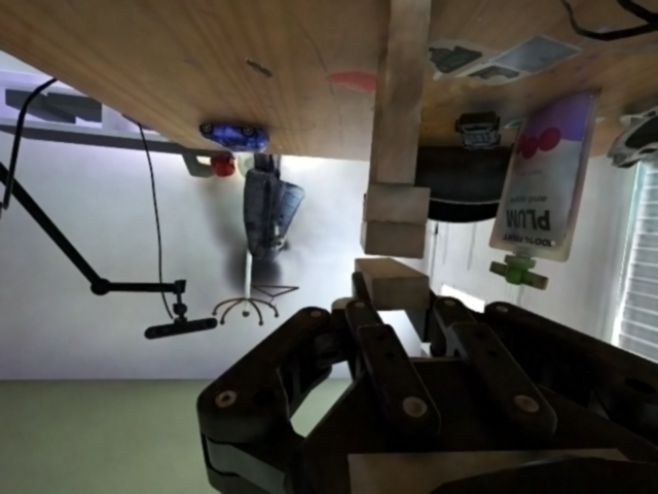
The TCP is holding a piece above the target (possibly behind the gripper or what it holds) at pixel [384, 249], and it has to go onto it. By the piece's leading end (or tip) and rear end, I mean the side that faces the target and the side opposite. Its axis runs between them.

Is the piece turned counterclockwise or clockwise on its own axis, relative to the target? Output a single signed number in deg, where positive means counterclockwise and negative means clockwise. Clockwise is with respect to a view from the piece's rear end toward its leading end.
-5
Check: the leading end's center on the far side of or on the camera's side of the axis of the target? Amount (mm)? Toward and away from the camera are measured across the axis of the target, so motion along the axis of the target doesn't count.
Hard to tell from this view: somewhere between 6.0 mm to the camera's side and 25.0 mm to the far side. I'd look again from closer, or from another side.
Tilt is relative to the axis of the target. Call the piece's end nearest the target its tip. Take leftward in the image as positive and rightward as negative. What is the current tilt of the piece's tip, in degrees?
6°
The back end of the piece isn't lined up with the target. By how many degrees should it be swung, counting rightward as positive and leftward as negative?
-6°
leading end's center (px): (383, 265)
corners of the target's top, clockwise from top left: (359, 243), (397, 246), (424, 260), (363, 255)
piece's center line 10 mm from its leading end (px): (383, 283)
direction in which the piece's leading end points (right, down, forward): [-0.03, -1.00, -0.07]
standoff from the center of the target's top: 8.5 mm
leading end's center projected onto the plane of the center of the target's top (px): (384, 249)
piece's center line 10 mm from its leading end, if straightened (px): (381, 283)
